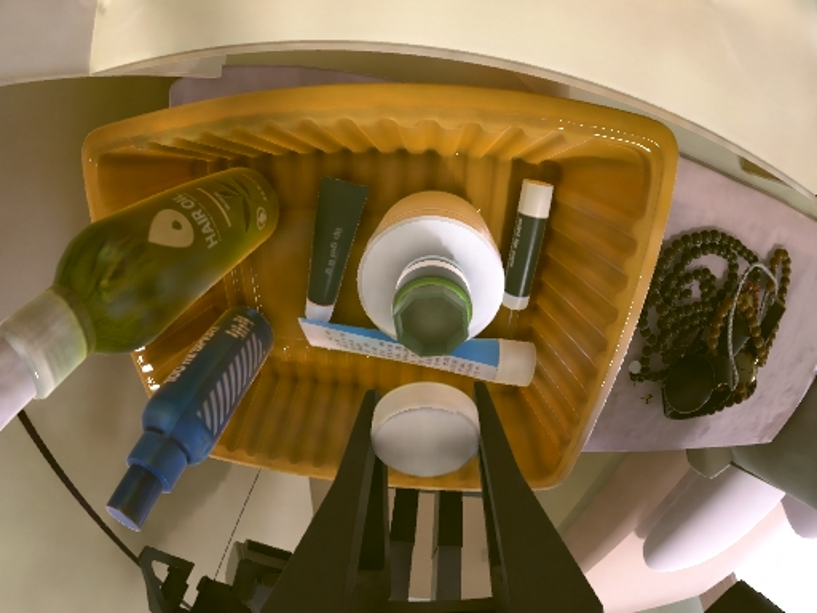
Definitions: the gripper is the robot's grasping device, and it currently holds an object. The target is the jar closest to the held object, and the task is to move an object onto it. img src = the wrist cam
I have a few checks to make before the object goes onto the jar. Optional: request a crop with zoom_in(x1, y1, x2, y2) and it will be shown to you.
zoom_in(290, 250, 590, 550)
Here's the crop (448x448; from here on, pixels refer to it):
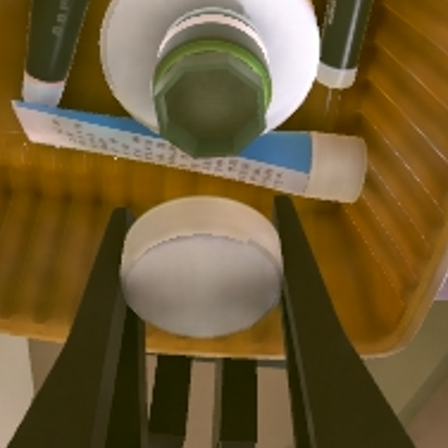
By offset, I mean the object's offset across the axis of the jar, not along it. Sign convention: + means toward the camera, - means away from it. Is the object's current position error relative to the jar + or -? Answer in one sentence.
The error is -.
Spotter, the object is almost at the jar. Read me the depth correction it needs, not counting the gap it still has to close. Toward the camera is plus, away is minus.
+17 mm
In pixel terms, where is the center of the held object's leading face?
(202, 255)
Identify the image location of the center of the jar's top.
(210, 114)
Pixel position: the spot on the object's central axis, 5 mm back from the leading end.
(202, 273)
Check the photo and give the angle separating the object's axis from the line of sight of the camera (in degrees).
43.3°
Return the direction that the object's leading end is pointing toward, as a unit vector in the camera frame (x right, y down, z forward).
[0.04, -0.43, 0.90]
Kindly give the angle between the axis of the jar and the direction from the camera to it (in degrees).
31.0°
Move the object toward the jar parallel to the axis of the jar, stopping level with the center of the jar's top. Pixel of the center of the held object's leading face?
(208, 172)
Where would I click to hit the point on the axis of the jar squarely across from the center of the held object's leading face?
(205, 193)
